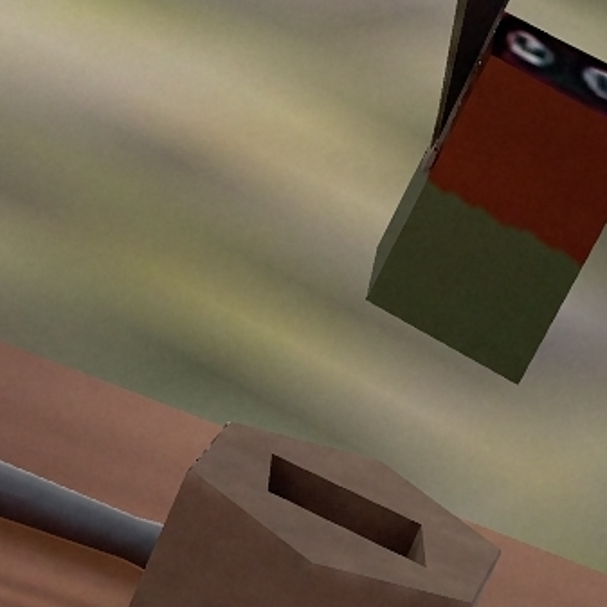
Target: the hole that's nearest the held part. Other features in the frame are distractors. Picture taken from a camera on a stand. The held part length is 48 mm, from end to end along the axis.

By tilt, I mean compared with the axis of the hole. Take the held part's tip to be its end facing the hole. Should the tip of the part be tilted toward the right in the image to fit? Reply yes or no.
yes

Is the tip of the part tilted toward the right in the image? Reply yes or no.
no

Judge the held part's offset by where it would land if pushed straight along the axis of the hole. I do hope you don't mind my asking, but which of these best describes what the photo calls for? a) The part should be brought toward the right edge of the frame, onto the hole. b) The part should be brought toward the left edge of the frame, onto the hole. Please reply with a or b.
b

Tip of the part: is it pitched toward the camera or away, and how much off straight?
Away, 15°

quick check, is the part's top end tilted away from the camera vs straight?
no
